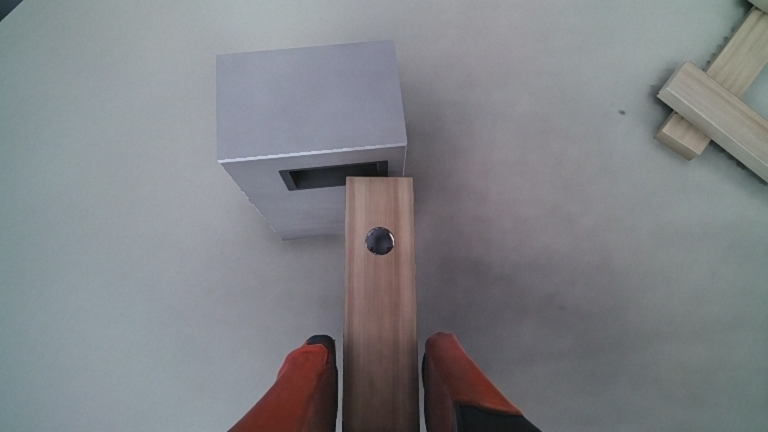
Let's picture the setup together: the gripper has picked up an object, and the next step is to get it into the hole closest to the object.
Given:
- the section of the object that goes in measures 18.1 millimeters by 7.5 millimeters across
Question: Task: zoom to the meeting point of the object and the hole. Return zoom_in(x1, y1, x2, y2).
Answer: zoom_in(200, 82, 550, 432)
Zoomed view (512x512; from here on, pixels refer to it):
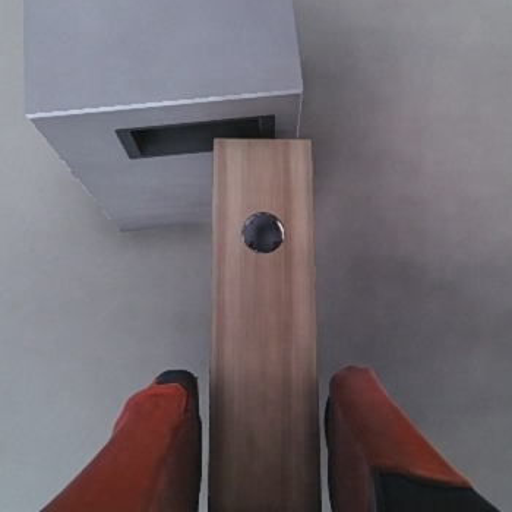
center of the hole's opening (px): [198, 138]
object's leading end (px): [262, 145]
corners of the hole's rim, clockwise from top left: [129, 131], [261, 118], [261, 144], [141, 155]
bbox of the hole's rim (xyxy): [129, 118, 261, 155]
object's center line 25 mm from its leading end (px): [263, 276]
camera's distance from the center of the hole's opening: 13.9 cm
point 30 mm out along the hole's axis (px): [211, 294]
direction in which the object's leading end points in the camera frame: [-0.01, -0.95, 0.30]
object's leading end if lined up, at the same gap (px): [199, 152]
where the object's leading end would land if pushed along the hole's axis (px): [260, 131]

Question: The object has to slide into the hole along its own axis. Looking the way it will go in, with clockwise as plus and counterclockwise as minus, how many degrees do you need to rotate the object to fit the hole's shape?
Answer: -3°

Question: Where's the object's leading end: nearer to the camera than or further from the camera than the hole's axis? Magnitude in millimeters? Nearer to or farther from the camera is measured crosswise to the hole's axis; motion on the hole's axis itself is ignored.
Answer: 0.7 mm nearer

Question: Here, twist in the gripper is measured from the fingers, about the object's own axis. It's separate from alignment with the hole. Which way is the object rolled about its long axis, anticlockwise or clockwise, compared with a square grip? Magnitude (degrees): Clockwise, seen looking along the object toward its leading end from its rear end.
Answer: 2 degrees clockwise
